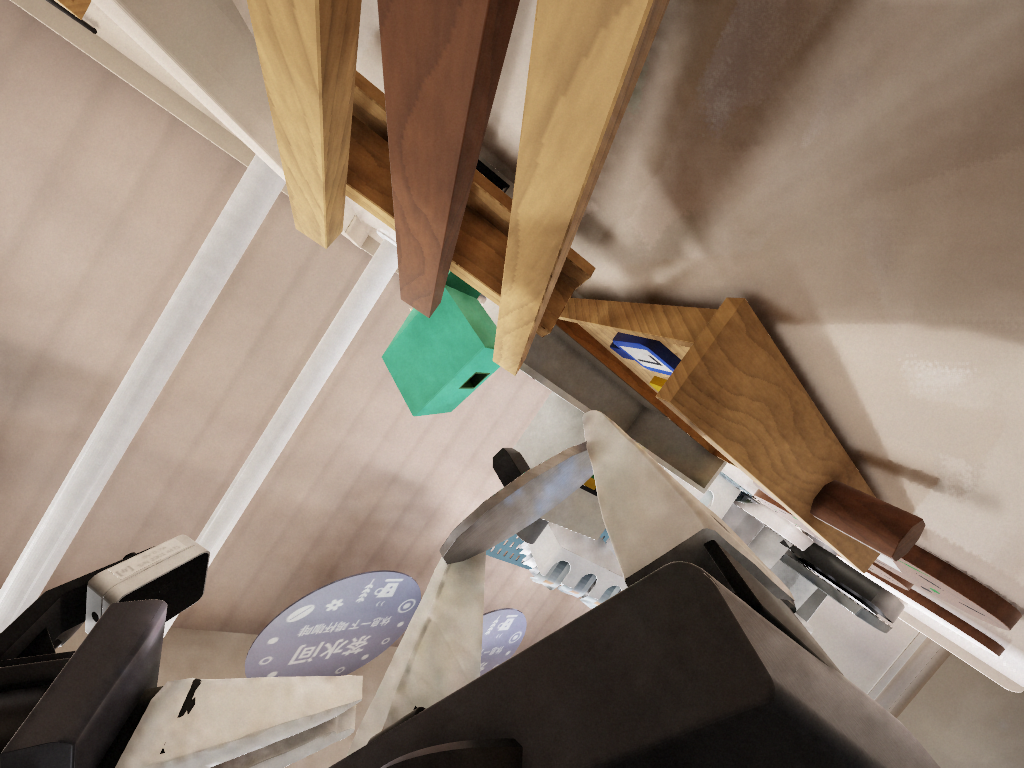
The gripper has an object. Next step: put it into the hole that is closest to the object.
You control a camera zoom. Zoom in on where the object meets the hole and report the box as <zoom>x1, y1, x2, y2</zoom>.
<zoom>400, 300, 610, 510</zoom>
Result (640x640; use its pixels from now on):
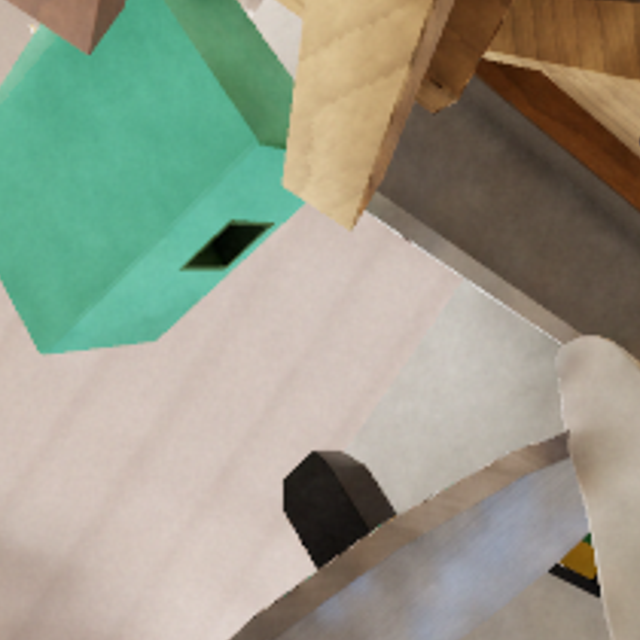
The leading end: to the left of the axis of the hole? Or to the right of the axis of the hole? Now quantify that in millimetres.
6.6 mm left
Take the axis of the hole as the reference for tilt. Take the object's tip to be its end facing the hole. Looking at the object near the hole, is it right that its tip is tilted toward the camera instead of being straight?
No
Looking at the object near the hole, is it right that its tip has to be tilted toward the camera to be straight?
Yes
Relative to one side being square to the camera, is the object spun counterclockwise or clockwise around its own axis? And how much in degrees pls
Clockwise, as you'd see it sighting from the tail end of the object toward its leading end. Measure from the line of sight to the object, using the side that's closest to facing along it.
29 deg counterclockwise
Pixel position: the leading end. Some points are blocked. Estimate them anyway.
[311, 464]
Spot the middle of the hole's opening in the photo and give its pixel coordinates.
[227, 246]
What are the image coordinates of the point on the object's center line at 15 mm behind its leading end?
[365, 554]
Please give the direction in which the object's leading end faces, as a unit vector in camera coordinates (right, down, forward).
[-0.51, -0.70, 0.50]
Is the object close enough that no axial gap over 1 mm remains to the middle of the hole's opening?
no
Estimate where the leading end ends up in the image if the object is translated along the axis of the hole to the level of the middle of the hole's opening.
[191, 268]
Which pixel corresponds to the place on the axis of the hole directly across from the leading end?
[349, 439]
